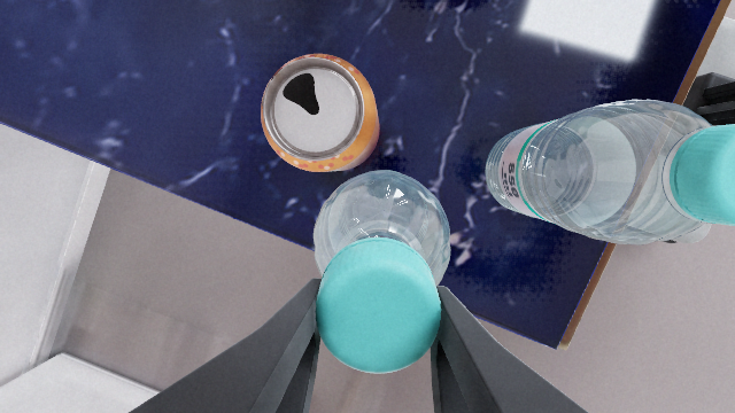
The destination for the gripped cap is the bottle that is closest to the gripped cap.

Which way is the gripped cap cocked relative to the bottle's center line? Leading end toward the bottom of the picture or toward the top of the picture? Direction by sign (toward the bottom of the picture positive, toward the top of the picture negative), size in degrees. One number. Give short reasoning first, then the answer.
Leading end at [377, 291]
10 mm back along its center line: [377, 307]
If it were straight, that would be at [376, 303]
The difference has a component of 4.4 px toward the bottom of the picture
At about 3.87 px/mm, that's 4.4 / 3.87 = 1.1 mm
Its tail end leans asin(1.1 / 10) = 6° that way, so its leading end points toward the top of the picture
Answer: -6
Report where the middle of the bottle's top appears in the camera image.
[379, 266]
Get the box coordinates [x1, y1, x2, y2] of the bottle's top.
[333, 220, 426, 311]
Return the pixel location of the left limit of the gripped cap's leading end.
[320, 291]
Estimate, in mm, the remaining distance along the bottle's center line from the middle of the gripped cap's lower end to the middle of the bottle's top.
Can't tell exactly when looking along the axis: about 20 to 36 mm. A side view would settle it.
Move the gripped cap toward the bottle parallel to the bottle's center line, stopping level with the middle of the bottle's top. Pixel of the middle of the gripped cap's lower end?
[379, 266]
